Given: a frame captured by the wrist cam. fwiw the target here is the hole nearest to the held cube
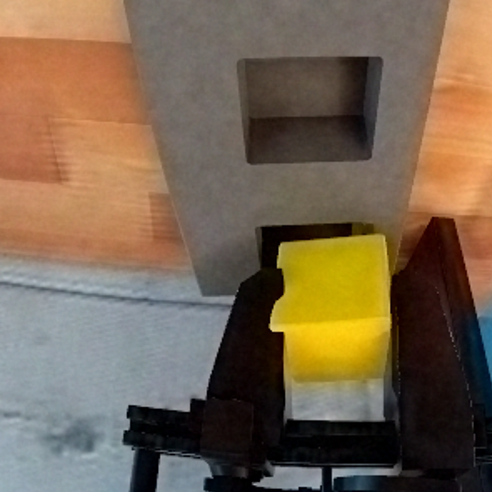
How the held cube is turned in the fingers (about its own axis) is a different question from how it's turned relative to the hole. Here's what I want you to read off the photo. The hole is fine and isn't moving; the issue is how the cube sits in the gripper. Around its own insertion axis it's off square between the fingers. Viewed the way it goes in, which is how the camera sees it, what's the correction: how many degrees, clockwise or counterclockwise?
9 degrees clockwise
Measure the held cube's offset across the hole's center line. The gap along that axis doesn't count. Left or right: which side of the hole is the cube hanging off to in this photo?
right
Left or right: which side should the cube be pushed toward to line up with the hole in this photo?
left
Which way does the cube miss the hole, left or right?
right
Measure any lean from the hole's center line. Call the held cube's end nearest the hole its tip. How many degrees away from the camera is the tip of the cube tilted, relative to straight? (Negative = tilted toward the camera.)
7°
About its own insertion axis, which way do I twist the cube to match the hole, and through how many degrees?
Clockwise, through 10 degrees.
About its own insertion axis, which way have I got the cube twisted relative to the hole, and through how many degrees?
Counterclockwise, through 10 degrees.
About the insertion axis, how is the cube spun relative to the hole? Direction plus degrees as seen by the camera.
CCW 10°
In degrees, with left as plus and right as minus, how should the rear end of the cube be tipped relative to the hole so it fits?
-6°
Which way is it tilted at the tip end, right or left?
right
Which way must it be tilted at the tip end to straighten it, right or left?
left
